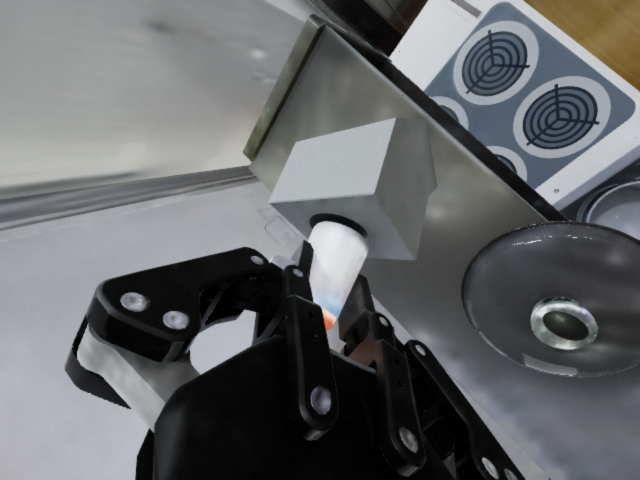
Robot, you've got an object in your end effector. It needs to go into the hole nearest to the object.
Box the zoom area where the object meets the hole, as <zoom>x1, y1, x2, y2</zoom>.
<zoom>280, 200, 410, 330</zoom>
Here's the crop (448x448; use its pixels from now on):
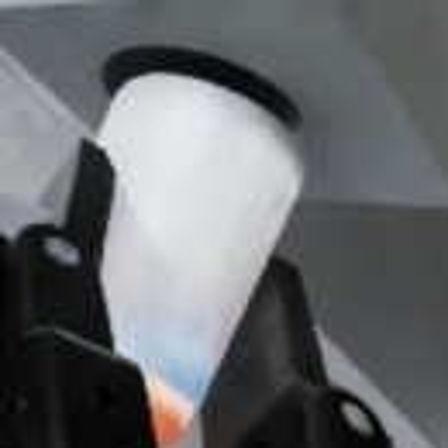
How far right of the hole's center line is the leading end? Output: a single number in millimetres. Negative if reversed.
3.2
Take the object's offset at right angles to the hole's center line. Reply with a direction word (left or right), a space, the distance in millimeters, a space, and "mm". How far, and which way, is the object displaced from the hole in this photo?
right 3.2 mm
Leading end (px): [211, 131]
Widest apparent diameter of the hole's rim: 212 px
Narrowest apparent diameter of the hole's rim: 92 px
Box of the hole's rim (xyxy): [101, 46, 304, 156]
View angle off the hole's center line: 64 deg
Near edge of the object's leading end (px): [227, 86]
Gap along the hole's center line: 2.4 mm
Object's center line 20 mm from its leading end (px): [167, 231]
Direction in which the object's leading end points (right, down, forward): [0.39, -0.83, 0.40]
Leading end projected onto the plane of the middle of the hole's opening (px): [215, 119]
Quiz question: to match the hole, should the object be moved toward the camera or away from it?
Toward it
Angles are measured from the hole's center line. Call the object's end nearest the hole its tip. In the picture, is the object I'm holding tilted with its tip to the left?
No
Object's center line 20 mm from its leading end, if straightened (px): [178, 236]
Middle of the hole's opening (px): [200, 105]
